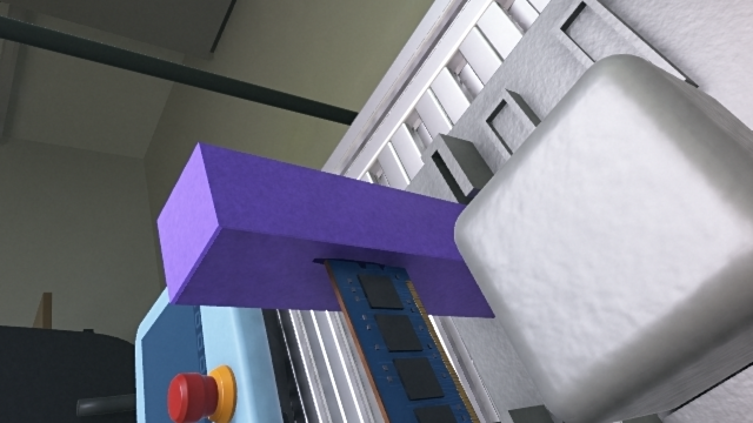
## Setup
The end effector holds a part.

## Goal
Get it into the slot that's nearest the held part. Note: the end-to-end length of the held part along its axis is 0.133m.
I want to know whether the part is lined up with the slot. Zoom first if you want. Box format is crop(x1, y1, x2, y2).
crop(270, 193, 500, 423)
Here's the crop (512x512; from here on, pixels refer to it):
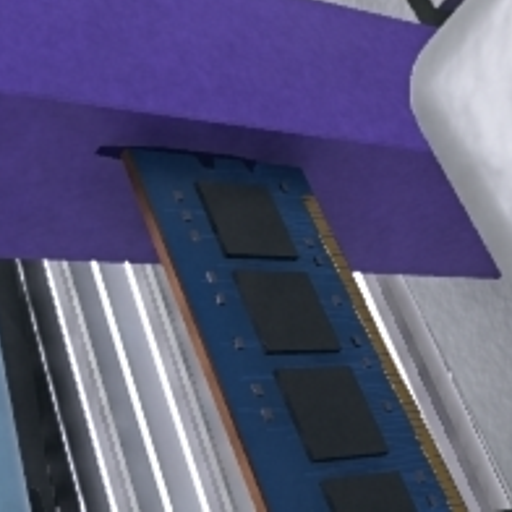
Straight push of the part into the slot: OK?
No. Move the part 2.8 mm to the left. Then push it straight in.
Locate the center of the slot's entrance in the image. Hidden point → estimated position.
(193, 161)
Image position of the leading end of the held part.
(215, 161)
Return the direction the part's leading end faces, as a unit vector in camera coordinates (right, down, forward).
[-0.35, -0.73, 0.59]
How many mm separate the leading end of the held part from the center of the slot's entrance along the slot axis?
1.4 mm
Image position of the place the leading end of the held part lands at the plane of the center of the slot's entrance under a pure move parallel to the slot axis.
(212, 153)
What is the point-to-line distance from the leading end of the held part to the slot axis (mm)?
2.8 mm
